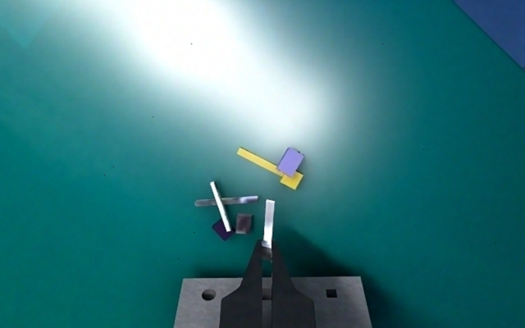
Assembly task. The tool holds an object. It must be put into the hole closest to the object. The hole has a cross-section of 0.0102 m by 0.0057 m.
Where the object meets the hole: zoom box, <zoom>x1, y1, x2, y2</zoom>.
<zoom>190, 178, 340, 328</zoom>
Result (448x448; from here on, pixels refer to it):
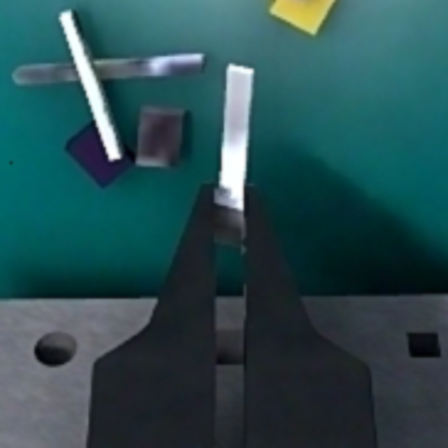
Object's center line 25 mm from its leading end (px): (237, 92)
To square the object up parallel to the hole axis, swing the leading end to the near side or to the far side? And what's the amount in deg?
0 degrees
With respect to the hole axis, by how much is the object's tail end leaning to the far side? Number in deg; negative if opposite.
0
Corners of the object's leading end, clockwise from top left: (204, 224), (256, 237), (251, 250), (199, 237)
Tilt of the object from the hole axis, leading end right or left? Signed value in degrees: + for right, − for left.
-4
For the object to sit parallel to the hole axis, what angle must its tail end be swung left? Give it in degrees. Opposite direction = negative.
4
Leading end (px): (227, 237)
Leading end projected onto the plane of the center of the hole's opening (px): (229, 299)
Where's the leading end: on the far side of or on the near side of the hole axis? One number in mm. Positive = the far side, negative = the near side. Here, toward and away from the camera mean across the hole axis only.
8.0
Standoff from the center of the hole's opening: 12.0 mm
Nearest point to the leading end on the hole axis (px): (238, 284)
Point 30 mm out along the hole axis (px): (235, 181)
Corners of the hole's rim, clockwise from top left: (200, 329), (277, 328), (279, 364), (199, 365)
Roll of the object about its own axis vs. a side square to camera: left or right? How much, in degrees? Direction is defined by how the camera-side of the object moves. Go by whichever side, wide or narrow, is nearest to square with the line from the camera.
Left, 13 degrees
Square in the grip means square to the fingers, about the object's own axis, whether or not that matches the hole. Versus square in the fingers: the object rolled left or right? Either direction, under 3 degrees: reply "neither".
Left
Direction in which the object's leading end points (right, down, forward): [-0.04, 0.82, 0.58]
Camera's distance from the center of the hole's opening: 17.8 cm
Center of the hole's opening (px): (239, 346)
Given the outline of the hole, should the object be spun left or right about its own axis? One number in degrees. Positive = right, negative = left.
16
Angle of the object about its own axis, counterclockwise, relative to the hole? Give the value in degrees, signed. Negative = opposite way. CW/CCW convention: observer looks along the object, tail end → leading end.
-16
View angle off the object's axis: 43 degrees
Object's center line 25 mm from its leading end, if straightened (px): (223, 92)
